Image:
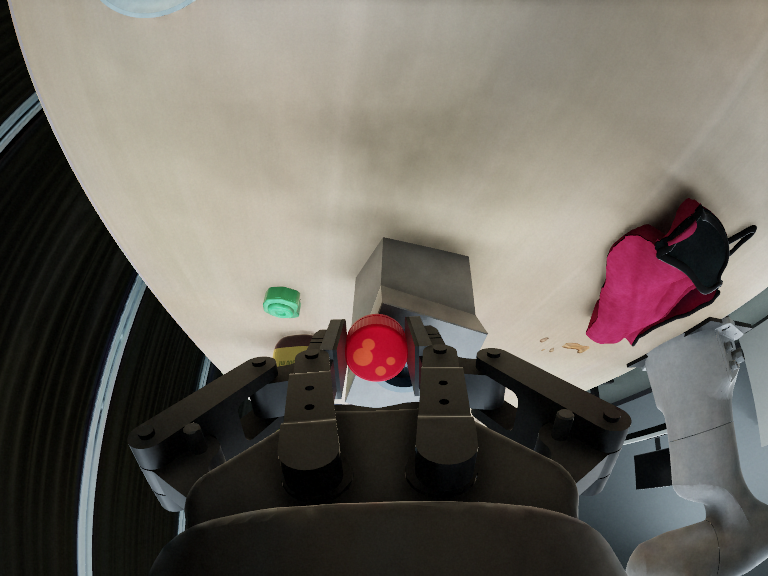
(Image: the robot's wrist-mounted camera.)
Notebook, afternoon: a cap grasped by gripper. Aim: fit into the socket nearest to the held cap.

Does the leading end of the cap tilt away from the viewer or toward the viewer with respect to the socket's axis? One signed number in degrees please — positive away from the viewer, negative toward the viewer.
+7
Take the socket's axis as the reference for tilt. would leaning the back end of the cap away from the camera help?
yes
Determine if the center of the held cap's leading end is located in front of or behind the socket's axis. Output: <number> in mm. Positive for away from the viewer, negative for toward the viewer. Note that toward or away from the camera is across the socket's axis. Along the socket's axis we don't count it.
-16.9
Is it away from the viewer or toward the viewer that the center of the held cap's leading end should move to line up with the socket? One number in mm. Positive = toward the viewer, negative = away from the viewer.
-16.9
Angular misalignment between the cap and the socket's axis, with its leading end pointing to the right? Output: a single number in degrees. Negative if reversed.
-1
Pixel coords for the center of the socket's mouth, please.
(406, 362)
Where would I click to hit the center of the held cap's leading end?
(376, 342)
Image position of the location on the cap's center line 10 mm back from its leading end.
(376, 350)
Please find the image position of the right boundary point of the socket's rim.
(436, 358)
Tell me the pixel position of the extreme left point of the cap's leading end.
(346, 345)
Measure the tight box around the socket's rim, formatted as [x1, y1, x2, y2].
[375, 335, 436, 387]
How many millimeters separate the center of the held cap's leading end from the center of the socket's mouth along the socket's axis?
4.9 mm
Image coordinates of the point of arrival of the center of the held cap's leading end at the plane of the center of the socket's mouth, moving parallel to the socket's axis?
(376, 337)
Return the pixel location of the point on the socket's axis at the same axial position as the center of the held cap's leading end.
(406, 367)
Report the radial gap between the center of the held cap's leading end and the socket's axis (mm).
21.8
